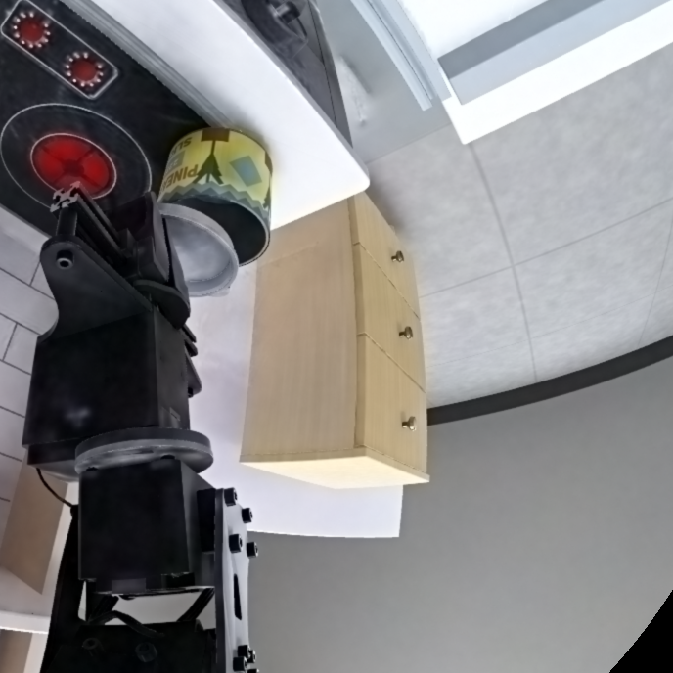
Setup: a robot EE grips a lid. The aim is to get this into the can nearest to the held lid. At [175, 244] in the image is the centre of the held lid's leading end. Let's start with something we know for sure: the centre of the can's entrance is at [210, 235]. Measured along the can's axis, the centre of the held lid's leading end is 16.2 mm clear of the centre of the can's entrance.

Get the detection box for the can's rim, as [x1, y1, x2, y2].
[155, 197, 265, 266]

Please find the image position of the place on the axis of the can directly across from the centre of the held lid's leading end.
[206, 260]

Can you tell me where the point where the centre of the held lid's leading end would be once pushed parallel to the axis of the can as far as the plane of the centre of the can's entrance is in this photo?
[181, 219]

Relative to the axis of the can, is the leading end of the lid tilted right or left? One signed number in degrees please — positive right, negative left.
3

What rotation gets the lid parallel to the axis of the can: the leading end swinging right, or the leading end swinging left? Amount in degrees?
3° left

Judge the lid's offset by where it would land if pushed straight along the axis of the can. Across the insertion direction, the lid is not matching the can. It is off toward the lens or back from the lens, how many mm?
Toward the lens, 8 mm.

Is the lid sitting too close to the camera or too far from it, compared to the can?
Too close

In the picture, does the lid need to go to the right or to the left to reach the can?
It needs to go to the right.
